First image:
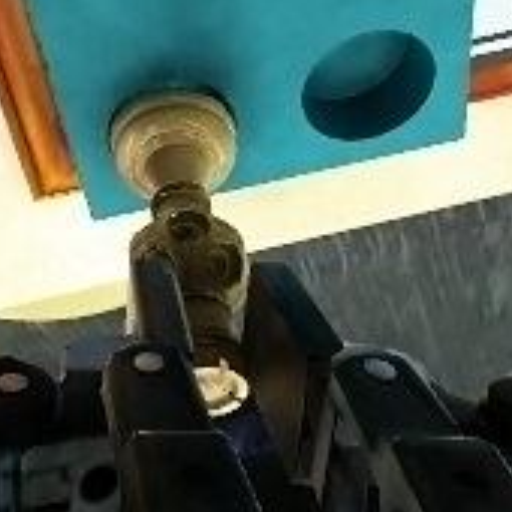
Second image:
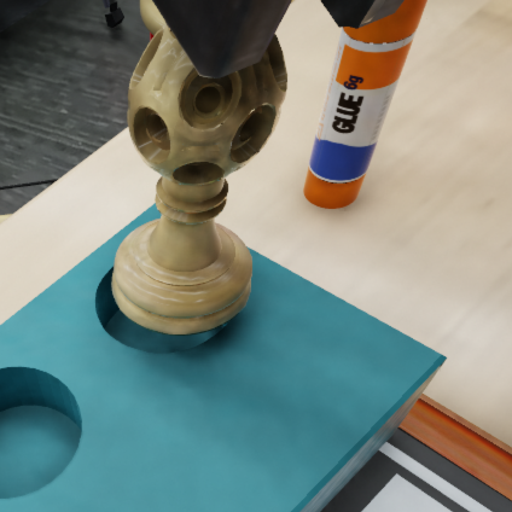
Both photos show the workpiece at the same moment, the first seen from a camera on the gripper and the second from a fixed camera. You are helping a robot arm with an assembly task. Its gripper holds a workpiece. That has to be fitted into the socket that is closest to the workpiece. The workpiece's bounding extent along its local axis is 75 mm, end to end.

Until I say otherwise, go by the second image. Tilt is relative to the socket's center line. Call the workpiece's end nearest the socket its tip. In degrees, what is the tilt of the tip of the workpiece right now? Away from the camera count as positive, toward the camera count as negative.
-3.2°
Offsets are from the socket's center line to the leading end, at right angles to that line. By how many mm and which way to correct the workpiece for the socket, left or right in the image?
4 mm left
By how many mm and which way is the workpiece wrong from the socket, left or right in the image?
4 mm right
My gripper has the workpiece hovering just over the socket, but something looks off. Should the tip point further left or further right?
Further right.
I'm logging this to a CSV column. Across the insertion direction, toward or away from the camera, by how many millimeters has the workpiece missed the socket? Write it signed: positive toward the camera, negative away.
3
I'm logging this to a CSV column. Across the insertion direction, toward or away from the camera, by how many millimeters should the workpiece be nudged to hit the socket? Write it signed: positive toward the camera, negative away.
-3
